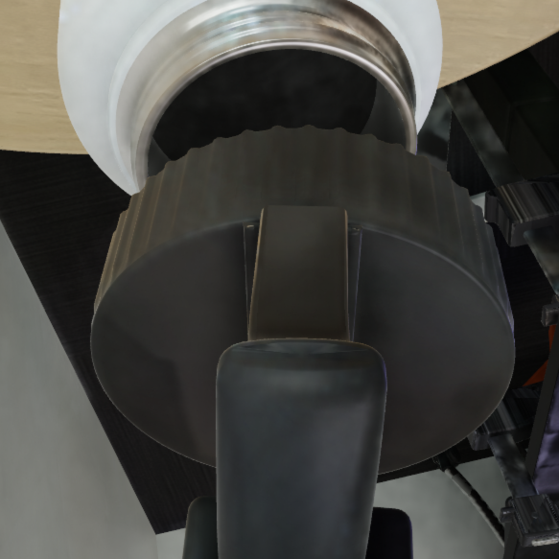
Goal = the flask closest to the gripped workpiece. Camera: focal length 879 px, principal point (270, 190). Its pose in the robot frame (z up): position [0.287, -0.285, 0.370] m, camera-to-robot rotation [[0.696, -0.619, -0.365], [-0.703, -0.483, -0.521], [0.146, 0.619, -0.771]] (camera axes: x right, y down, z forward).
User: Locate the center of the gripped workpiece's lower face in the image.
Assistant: (302, 276)

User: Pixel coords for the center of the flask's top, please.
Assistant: (279, 166)

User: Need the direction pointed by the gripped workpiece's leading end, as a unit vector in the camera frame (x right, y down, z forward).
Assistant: [0.05, -0.66, 0.75]

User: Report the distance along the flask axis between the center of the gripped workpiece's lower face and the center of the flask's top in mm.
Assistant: 29.9 mm

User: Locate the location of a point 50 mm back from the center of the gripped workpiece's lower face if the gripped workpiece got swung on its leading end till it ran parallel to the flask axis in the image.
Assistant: (367, 535)

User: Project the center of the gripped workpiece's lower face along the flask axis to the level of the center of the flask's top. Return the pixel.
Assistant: (276, 175)

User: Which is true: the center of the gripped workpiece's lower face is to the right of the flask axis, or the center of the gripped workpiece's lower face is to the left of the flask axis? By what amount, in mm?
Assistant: left, 1.0 mm

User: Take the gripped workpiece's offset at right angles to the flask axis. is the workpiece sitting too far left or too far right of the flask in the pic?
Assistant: too far left

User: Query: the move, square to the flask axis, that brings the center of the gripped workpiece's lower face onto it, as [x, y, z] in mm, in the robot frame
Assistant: [2.0, 1.2, 0.0]

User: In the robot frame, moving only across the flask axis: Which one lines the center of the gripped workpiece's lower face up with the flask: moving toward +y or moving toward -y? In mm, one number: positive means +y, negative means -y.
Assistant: +1.2

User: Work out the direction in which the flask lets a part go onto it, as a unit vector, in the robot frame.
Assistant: [0.00, 0.00, -1.00]

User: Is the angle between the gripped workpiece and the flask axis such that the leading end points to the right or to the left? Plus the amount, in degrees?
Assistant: right, 11.4°

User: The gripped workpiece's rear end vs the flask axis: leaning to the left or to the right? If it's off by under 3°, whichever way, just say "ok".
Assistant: left

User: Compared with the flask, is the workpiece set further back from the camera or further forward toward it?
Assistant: Further back

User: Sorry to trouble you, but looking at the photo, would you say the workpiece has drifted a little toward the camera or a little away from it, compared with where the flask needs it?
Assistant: away

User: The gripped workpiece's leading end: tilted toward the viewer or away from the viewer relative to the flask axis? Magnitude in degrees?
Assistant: toward, 0.4°

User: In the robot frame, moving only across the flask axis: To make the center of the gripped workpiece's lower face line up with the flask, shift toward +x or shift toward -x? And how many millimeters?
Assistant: +x, 2.0 mm
